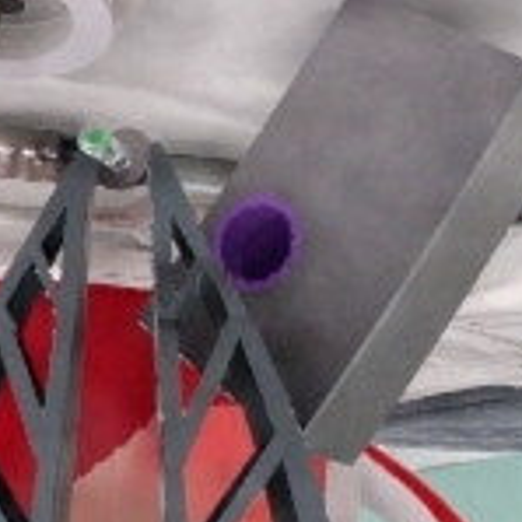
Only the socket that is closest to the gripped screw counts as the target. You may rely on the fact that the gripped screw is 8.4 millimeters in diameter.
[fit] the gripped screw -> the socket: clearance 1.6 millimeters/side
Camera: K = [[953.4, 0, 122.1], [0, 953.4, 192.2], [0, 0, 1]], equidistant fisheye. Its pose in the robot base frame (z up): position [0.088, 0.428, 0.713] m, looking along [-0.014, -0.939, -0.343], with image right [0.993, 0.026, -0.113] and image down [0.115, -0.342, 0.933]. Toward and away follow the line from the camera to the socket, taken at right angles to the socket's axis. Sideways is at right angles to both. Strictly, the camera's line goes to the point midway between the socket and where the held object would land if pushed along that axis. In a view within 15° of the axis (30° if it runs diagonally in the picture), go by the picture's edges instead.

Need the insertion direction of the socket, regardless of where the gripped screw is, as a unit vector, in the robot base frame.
[0.60, -0.80, 0.00]
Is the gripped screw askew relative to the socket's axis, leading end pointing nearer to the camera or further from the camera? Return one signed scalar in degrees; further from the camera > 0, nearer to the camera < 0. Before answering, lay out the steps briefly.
Leading end at (131, 164)
10 mm back along its center line: (85, 135)
If it were straight, that would be at (82, 133)
The difference has a component of 3.5 px nearer to the camera
At about 5.96 px/mm, that's 3.5 / 5.96 = 0.6 mm
Its back end leans asin(0.6 / 10) = 3° that way, so its leading end points further from the camera
Answer: +3
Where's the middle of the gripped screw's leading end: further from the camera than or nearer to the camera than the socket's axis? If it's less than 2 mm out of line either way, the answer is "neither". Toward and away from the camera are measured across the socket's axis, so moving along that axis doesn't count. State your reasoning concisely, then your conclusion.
Leading end at (131, 164), socket at (255, 242)
Gap along the axis ≈ 24.8 mm
Pushed straight in, it lands at (228, 227)
Its miss has a component of 30.7 px further from the camera
Scale that way ≈ 5.75 px/mm
Offset = 30.7 / 5.75 = 5.3 mm
Answer: further
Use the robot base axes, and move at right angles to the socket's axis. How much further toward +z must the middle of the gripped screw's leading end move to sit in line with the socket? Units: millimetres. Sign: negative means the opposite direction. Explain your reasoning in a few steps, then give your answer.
Move toward the bottom of the picture ≈ -0.2 mm, along [-0.44, -0.33, 0.83]
Move further from the camera ≈ -5.3 mm, along [-0.67, -0.50, -0.55]
z: -0.2 × 0.83 + -5.3 × -0.55 = 2.7 mm
Answer: +2.7
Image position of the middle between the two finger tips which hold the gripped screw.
(123, 147)
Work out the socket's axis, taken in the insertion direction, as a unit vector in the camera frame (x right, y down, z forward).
[0.58, 0.34, 0.74]
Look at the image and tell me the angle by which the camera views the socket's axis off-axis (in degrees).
34 degrees
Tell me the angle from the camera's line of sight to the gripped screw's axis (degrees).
39 degrees
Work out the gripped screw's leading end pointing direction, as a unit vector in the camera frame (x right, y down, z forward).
[0.54, 0.32, 0.78]
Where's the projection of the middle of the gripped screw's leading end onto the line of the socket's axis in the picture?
(159, 180)
